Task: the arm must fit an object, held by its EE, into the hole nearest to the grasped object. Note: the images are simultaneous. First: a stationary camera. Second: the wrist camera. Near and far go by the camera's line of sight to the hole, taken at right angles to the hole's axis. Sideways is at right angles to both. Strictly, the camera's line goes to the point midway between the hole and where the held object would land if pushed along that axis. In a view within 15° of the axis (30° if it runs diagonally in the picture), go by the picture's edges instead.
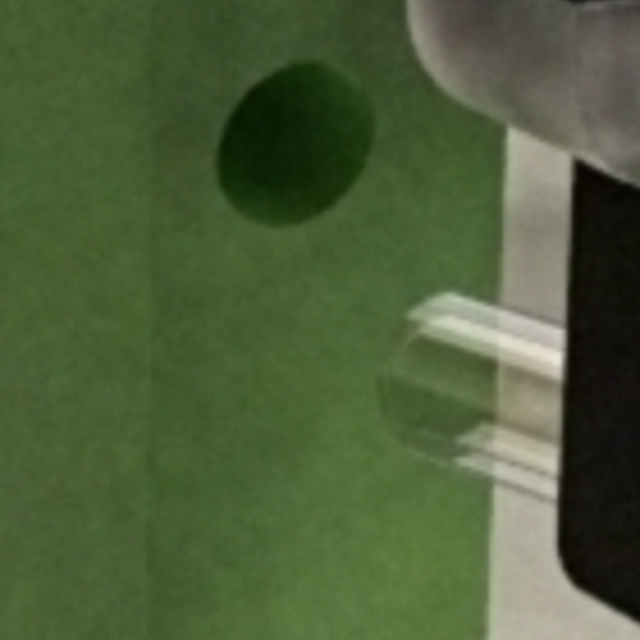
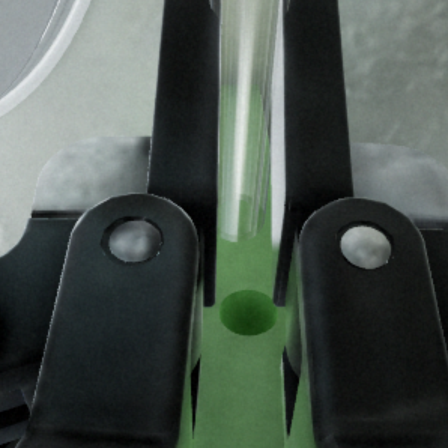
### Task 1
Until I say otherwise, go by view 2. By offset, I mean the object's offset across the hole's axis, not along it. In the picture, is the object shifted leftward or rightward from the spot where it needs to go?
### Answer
It's shifted leftward.
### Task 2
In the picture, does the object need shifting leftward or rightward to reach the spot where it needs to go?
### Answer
It needs shifting rightward.
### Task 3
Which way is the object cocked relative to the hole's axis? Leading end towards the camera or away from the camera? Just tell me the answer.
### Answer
away
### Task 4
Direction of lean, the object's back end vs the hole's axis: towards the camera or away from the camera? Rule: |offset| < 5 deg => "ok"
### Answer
towards
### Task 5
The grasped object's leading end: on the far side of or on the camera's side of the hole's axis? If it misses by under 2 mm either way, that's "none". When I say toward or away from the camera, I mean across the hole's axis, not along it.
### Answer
far side
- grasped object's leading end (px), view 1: (449, 376)
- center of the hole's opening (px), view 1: (296, 144)
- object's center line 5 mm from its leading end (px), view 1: (493, 391)
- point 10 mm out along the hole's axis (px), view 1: (380, 215)
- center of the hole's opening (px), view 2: (248, 312)
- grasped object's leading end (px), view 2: (236, 217)
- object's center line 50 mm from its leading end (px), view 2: (248, 11)
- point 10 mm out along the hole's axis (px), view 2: (250, 273)
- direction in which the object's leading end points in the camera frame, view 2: [-0.04, 0.56, 0.83]
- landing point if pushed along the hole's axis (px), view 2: (234, 277)
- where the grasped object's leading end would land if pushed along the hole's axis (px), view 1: (320, 266)
